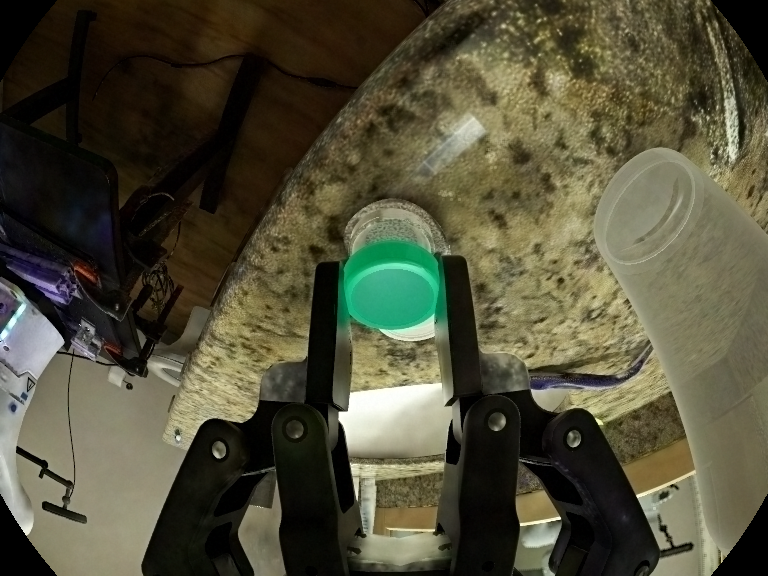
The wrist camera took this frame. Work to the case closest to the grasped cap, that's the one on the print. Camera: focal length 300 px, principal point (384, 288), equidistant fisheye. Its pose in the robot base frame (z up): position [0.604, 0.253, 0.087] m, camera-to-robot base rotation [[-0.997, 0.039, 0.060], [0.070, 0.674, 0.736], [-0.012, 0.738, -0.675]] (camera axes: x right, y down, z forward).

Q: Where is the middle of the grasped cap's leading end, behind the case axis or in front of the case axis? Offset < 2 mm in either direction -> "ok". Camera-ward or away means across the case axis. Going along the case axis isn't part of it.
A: behind
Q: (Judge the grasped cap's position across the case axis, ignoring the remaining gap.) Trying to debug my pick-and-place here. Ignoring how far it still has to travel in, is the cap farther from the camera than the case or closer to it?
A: Farther
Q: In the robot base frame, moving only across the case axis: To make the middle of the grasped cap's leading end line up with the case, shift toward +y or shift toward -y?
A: -y
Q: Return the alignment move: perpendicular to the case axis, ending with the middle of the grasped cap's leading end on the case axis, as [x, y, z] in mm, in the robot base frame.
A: [-0.2, -4.1, 0.0]
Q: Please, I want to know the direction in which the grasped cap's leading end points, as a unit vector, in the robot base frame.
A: [0.02, 0.05, -1.00]
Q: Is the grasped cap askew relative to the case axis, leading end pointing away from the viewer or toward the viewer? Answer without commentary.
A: away
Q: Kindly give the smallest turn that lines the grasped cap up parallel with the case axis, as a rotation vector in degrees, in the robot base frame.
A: [-3, 1, 0]
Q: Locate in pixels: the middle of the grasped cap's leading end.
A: (392, 280)
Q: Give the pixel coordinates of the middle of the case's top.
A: (391, 253)
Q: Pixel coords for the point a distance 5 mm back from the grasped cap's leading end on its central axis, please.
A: (392, 291)
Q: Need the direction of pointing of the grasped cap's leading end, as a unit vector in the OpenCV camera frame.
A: [0.00, -0.70, 0.71]
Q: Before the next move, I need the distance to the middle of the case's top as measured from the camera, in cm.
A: 9.7 cm
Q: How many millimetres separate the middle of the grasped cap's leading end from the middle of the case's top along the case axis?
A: 8 mm
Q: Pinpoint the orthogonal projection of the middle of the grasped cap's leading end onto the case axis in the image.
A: (391, 270)
